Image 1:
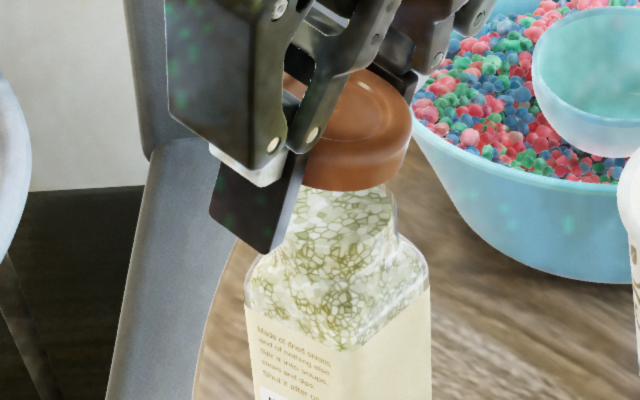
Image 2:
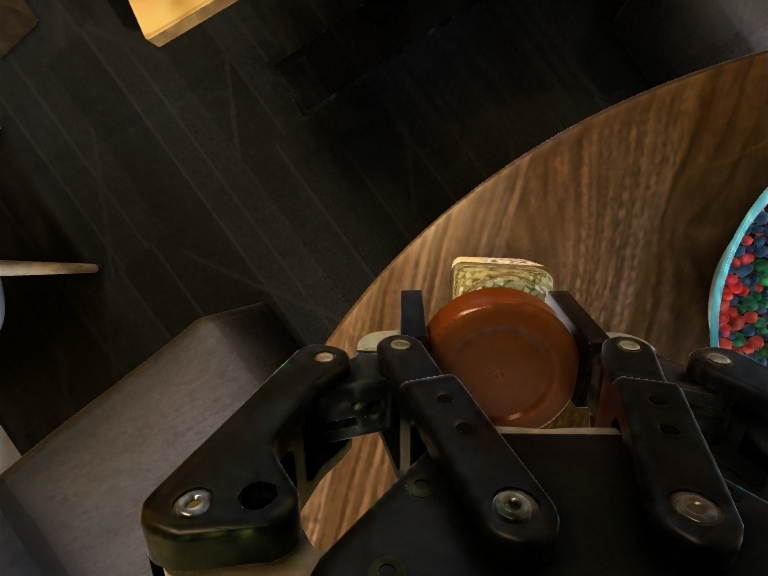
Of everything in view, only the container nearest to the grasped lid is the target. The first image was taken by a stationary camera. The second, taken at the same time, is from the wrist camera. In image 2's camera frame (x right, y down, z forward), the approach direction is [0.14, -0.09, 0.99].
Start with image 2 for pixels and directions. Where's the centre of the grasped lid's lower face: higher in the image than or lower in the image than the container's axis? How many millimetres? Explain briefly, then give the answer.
Leading end at [492, 356], container at [506, 327]
Gap along the axis ≈ 28.6 mm
Pushed straight on, it lands at [486, 337]
Its miss has a component of 11.3 px down in the image
Scale that way ≈ 2.76 px/mm
Offset = 11.3 / 2.76 = 4.1 mm
So: 4.1 mm lower
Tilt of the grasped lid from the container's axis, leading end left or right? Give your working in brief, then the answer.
Leading end at [492, 356]
10 mm back along its center line: [498, 372]
If it were straight, that would be at [495, 364]
The difference has a component of 3.5 px right
At about 3.63 px/mm, that's 3.5 / 3.63 = 1.0 mm
Its back end leans asin(1.0 / 10) = 6° that way, so its leading end points left
So: left
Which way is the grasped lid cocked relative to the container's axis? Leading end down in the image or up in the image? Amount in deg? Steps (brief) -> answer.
Leading end at [492, 356]
10 mm back along its center line: [498, 372]
If it were straight, that would be at [495, 364]
The difference has a component of 8.4 px down in the image
At about 3.48 px/mm, that's 8.4 / 3.48 = 2.4 mm
Its back end leans asin(2.4 / 10) = 14° that way, so its leading end points up in the image
So: 14° up
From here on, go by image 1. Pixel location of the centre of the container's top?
[332, 207]
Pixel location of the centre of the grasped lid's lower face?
[323, 138]
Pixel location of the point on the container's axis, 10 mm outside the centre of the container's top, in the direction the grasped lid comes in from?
[330, 178]
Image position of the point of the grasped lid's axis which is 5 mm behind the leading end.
[327, 124]
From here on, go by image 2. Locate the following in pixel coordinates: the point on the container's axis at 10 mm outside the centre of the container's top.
[509, 332]
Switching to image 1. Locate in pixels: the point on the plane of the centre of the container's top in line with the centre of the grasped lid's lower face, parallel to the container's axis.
[329, 224]
